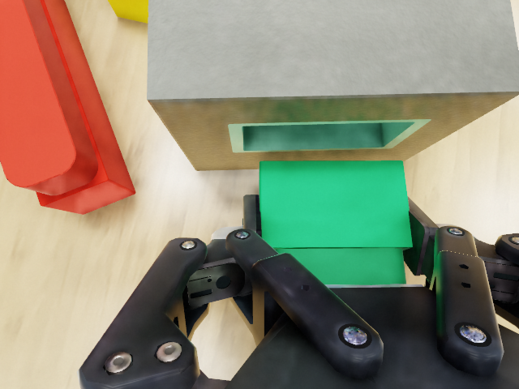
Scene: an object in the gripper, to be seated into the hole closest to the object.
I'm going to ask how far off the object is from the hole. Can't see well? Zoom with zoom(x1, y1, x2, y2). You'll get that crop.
zoom(150, 30, 450, 330)
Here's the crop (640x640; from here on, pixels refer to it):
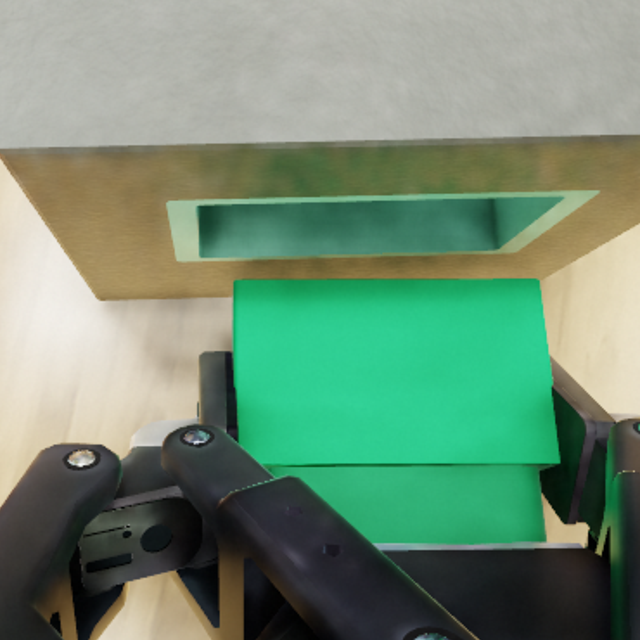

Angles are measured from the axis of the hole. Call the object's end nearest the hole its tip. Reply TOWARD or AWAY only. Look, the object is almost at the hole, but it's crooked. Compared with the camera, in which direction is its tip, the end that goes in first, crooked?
AWAY

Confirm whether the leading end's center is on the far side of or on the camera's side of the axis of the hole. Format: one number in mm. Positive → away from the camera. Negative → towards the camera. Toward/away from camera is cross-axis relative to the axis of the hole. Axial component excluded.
26

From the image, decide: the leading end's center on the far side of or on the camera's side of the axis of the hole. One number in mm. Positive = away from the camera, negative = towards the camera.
26

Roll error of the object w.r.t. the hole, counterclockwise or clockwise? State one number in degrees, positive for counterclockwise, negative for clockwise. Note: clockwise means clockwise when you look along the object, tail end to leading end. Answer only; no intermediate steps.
1

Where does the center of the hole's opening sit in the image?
(364, 230)

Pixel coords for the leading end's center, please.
(373, 304)

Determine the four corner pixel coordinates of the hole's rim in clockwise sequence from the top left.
(195, 205), (567, 196), (497, 250), (199, 258)

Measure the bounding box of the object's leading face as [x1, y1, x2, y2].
[231, 278, 541, 326]

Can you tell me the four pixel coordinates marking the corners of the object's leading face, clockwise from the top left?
(233, 279), (541, 278), (489, 325), (231, 326)

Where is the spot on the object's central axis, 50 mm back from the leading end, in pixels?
(387, 533)

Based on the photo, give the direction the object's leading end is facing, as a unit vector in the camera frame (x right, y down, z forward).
[-0.01, -0.96, 0.28]

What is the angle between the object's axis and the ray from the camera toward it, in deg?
71°

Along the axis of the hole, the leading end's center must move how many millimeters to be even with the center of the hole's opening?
9 mm

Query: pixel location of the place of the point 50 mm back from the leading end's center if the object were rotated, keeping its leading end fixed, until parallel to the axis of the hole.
(388, 532)

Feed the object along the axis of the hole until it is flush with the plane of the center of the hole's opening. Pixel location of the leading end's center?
(370, 265)
